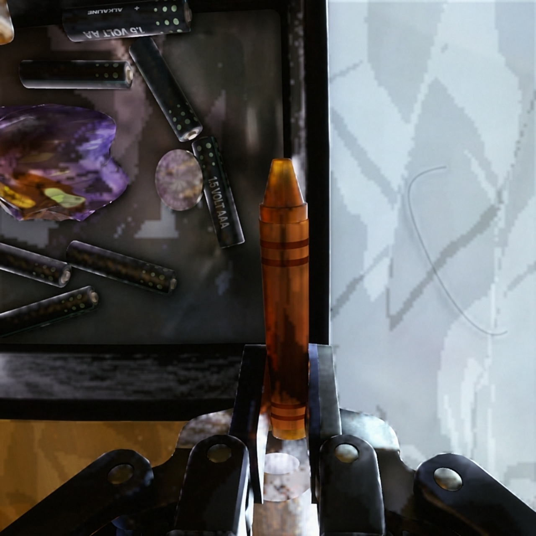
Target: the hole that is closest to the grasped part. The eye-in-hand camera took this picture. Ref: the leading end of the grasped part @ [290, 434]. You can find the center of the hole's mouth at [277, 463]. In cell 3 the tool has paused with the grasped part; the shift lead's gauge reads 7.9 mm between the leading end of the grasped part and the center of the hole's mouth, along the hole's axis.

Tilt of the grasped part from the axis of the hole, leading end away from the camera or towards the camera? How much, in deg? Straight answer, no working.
Towards, 1 degree
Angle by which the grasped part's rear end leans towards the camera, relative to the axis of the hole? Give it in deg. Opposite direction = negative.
-1
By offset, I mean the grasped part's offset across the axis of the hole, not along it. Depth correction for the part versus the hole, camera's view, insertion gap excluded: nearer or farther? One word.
nearer
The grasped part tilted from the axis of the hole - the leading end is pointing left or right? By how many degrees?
0 degrees
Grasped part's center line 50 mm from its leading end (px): [286, 303]
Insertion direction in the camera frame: [0.04, 0.84, 0.54]
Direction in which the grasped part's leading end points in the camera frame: [0.04, 0.84, 0.53]
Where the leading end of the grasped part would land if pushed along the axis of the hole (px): [290, 450]
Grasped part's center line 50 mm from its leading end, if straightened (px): [285, 304]
